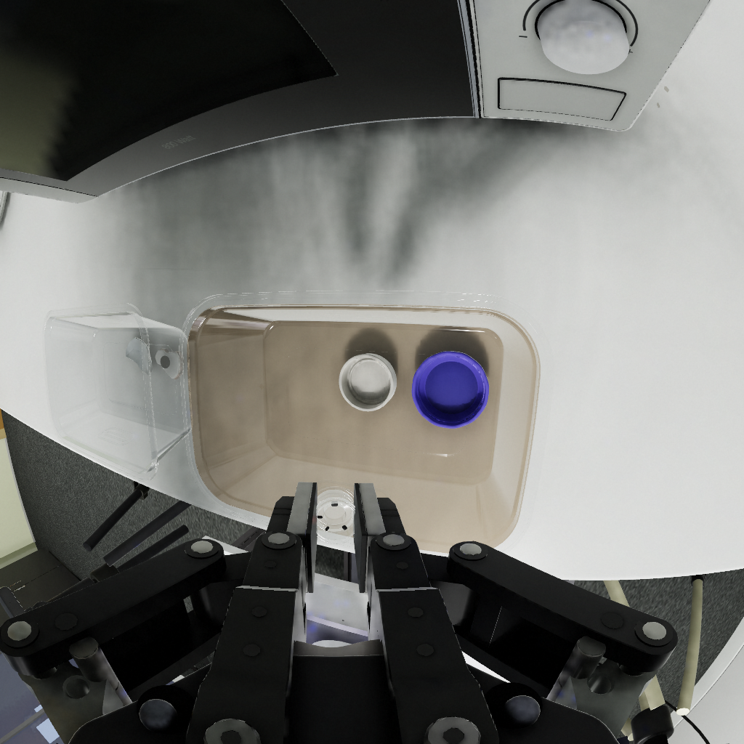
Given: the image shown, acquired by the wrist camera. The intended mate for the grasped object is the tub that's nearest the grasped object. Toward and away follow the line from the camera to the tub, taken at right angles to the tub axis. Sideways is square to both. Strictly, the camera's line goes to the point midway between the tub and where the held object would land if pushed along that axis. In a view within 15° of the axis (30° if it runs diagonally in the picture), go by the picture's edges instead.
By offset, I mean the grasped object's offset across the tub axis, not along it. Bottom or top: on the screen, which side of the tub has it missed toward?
bottom
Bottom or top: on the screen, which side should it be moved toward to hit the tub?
top
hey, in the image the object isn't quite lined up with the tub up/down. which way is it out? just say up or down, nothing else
down
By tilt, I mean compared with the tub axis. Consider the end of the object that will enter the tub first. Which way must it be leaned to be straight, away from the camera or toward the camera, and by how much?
Toward the camera, 21°
